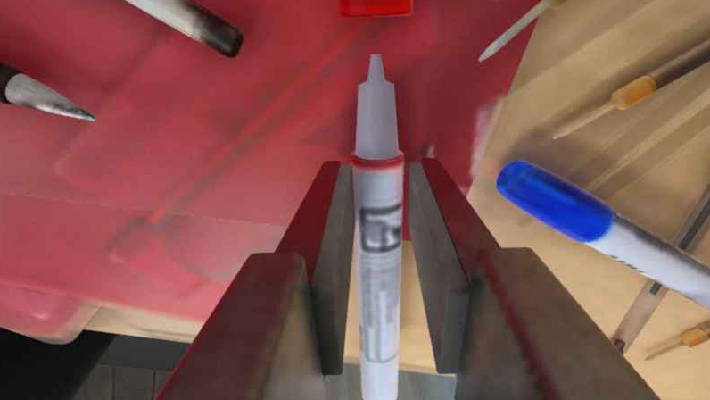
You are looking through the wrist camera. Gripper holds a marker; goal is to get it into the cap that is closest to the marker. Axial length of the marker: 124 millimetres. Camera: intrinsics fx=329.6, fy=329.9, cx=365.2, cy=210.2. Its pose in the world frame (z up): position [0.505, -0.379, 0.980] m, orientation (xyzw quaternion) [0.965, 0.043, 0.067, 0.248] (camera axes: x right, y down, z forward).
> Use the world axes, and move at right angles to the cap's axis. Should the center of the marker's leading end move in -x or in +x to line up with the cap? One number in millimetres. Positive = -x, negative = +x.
0.3
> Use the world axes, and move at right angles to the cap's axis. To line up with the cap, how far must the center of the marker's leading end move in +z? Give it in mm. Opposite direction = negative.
2.8
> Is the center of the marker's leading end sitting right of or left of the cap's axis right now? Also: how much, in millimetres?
Left, 0.1 mm
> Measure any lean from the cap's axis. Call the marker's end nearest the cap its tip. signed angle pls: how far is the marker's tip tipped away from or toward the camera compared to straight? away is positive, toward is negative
+5°
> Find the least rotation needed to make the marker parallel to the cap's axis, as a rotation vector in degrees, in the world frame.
[4, 1, 2]
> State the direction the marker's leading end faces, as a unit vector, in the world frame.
[-0.13, 0.99, -0.06]
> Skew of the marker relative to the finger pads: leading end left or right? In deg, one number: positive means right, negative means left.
1
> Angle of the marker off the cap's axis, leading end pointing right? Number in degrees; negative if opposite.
1
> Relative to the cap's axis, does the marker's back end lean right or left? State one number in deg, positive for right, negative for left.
-1
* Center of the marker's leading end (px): [376, 54]
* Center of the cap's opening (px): [375, 16]
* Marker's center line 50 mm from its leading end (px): [376, 235]
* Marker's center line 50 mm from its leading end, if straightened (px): [379, 228]
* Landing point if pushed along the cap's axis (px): [375, 16]
